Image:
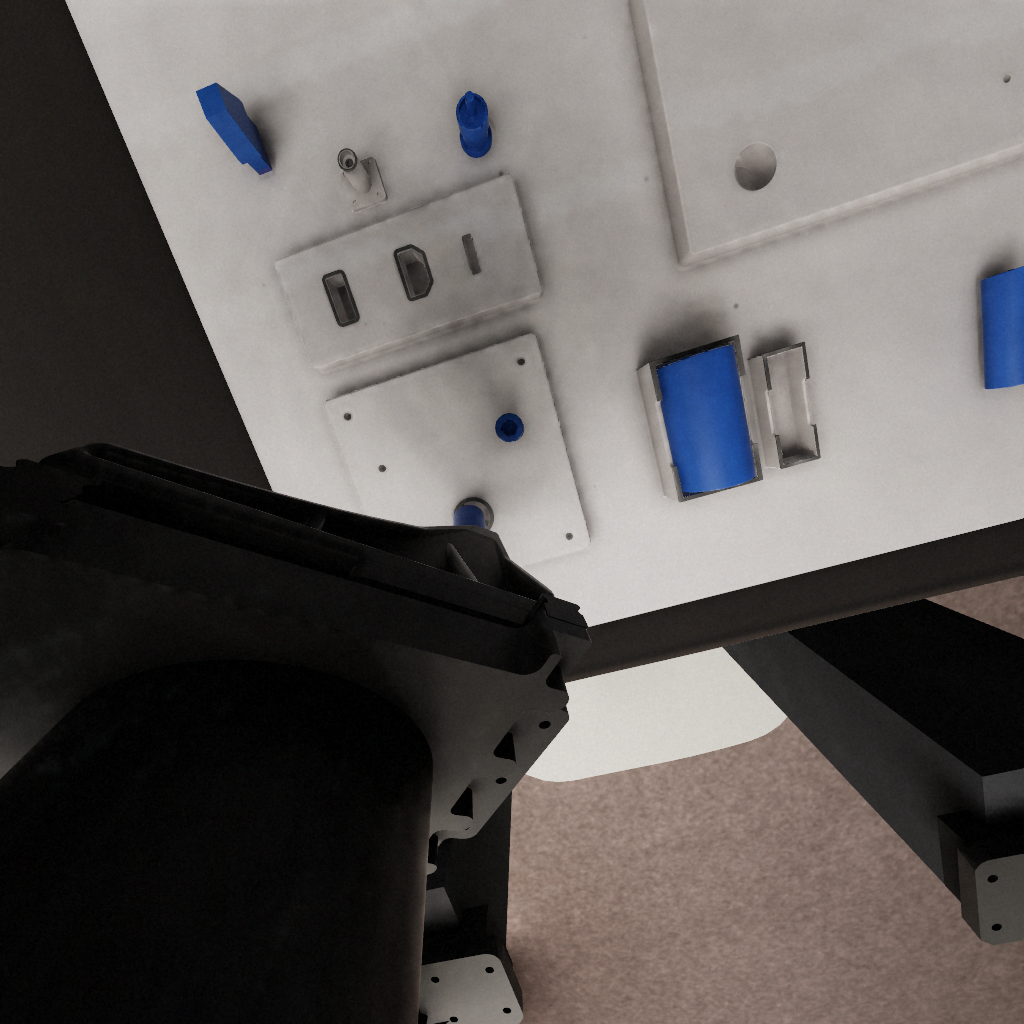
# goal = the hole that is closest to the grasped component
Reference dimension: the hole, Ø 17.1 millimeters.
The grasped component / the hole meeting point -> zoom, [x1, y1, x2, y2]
[400, 470, 500, 570]
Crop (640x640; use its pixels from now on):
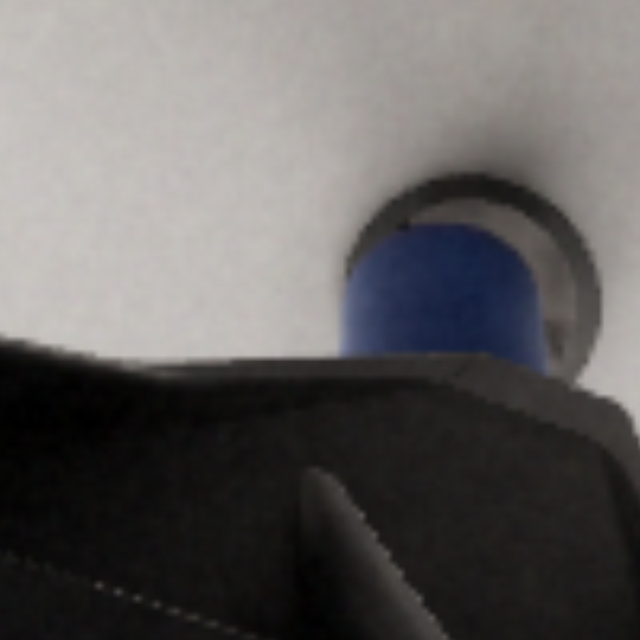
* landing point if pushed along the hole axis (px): [451, 296]
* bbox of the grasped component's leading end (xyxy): [341, 219, 541, 396]
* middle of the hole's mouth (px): [471, 303]
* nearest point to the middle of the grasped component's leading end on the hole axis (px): [463, 316]

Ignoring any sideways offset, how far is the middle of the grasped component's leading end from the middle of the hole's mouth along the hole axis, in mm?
Unclear from nearly end-on: roughly 0 to 14 mm. A side view would help.
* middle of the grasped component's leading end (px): [442, 309]
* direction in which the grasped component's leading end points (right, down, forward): [-0.12, -0.44, 0.89]

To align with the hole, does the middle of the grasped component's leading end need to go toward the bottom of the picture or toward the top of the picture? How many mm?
down, 0.5 mm

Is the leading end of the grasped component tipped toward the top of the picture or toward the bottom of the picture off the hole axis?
up

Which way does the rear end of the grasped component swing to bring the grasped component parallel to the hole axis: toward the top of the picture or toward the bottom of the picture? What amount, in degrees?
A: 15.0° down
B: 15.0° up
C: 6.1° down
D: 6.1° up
B
